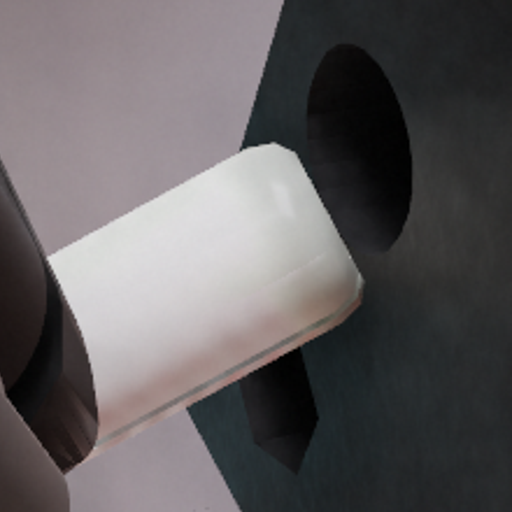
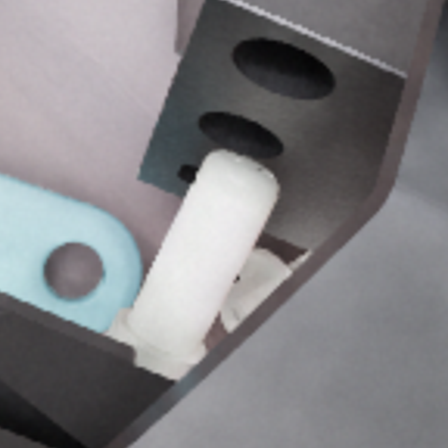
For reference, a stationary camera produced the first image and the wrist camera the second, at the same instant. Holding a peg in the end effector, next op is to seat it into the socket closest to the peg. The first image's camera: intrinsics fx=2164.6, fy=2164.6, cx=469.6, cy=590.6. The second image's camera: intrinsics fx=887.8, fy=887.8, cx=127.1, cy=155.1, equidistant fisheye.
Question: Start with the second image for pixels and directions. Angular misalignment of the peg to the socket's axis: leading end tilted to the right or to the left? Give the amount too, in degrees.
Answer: 5 degrees right

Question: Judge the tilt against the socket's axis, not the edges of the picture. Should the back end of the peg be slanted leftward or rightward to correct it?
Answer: It should be slanted rightward.

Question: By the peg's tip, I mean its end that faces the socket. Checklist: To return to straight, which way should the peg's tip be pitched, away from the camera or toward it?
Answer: The tip should be pitched 33° away from the camera.

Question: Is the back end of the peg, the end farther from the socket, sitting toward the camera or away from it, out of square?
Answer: Away from it

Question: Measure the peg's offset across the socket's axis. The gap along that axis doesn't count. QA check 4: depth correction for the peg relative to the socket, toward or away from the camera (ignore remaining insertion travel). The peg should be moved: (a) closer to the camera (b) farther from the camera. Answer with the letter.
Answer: a

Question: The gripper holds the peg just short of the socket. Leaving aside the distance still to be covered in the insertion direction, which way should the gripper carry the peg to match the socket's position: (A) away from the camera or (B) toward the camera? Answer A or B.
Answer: B
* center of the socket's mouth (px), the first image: (357, 150)
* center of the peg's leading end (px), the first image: (329, 217)
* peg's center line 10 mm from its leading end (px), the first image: (212, 281)
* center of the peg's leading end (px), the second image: (247, 164)
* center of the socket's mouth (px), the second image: (240, 135)
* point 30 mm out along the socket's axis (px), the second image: (178, 295)
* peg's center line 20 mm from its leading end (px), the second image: (198, 262)
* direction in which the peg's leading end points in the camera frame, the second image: [0.41, -0.88, -0.24]
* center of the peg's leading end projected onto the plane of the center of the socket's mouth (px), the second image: (253, 149)
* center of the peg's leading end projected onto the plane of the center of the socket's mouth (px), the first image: (366, 211)

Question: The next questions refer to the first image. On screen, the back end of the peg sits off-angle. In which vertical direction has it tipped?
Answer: Down

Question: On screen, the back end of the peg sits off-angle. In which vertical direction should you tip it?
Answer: Up
